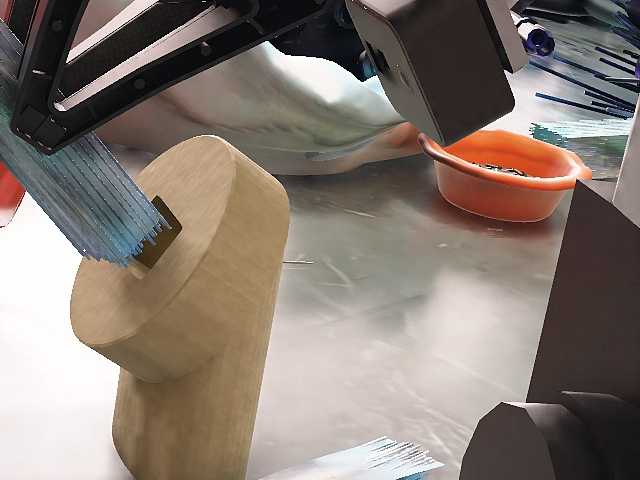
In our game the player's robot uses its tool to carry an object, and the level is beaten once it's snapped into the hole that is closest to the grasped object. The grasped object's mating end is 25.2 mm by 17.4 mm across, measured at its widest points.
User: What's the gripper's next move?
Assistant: Swing the object's rear end 15° toward the bottom of the picture and 2° away from the viewer, pivoting on its leading end. Turn it 21° clockwise, as seen from its rear end. Move the object 5 mm toward the top of the picture. Then push it straight in.
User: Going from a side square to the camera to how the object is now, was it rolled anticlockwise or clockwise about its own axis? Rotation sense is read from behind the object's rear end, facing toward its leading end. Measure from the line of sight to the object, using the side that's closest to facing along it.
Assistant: anticlockwise
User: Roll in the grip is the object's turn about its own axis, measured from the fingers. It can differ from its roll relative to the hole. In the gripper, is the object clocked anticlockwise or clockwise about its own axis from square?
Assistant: anticlockwise
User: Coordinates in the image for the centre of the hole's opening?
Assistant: [148, 237]
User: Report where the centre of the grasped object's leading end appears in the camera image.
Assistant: [128, 244]
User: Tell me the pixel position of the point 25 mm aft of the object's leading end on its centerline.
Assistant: [74, 179]
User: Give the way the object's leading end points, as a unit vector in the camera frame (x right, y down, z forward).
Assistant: [0.51, 0.69, 0.51]
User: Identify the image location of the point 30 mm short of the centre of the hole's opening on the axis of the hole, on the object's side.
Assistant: [63, 179]
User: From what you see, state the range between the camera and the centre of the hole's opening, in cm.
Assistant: 40.8 cm
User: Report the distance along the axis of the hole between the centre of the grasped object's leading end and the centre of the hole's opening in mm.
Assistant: 3 mm
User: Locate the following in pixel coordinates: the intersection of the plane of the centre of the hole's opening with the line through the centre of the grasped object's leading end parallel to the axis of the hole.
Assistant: [138, 250]
